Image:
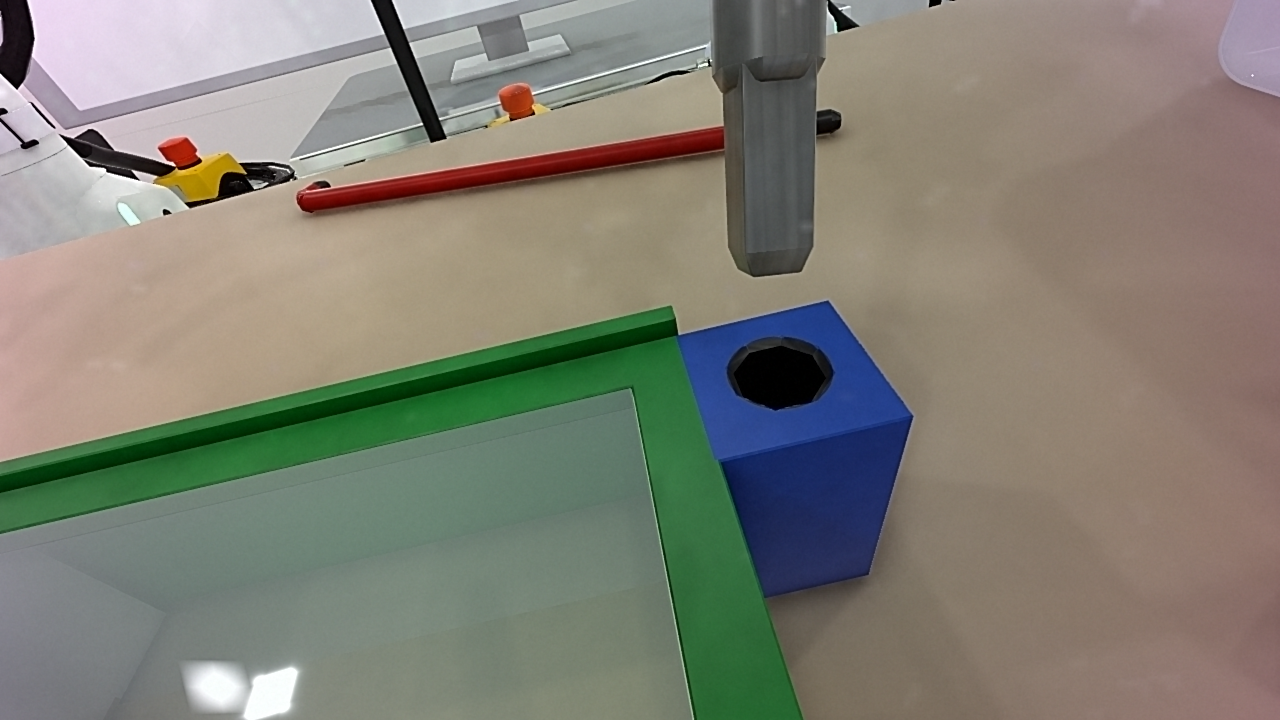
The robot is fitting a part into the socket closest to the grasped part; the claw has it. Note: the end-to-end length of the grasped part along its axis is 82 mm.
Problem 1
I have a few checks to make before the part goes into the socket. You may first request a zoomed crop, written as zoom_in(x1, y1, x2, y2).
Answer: zoom_in(390, 0, 1100, 710)
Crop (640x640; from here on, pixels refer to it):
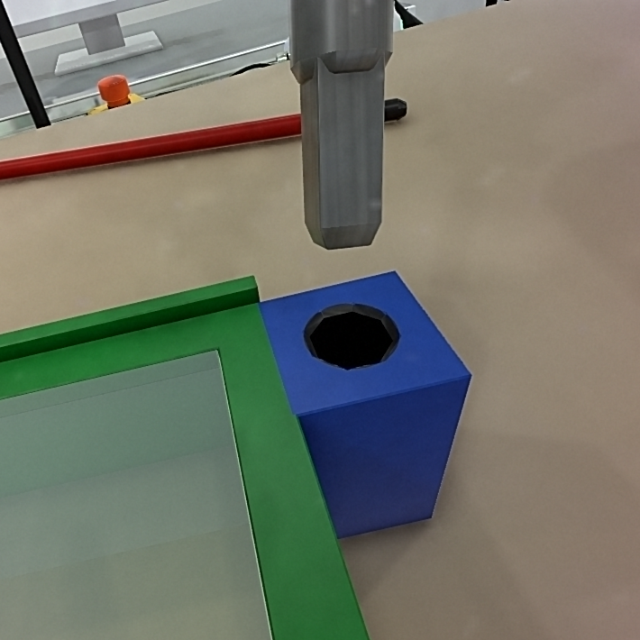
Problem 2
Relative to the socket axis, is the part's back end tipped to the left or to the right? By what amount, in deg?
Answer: left, 0.4 deg
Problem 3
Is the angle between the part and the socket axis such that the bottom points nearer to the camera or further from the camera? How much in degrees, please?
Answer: nearer, 24.8 deg
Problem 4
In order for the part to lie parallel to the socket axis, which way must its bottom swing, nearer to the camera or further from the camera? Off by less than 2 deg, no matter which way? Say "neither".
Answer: further
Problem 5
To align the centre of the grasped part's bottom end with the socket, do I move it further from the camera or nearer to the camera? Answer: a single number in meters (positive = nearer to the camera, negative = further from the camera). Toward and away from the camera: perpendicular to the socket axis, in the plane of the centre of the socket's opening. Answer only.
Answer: -0.0048
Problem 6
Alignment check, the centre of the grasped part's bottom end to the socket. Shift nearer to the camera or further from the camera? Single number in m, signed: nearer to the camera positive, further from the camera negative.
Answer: -0.0048
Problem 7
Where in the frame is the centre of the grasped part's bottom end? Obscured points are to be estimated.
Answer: [341, 245]
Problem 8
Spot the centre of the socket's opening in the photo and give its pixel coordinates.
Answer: [350, 333]
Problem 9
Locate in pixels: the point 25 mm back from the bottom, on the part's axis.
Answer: [339, 32]
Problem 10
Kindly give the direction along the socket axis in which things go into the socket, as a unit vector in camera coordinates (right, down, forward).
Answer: [0.18, 0.72, 0.67]
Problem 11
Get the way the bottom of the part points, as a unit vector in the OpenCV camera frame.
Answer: [0.09, 0.95, 0.31]
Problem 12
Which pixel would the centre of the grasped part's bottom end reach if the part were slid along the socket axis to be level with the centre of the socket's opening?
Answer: [342, 354]
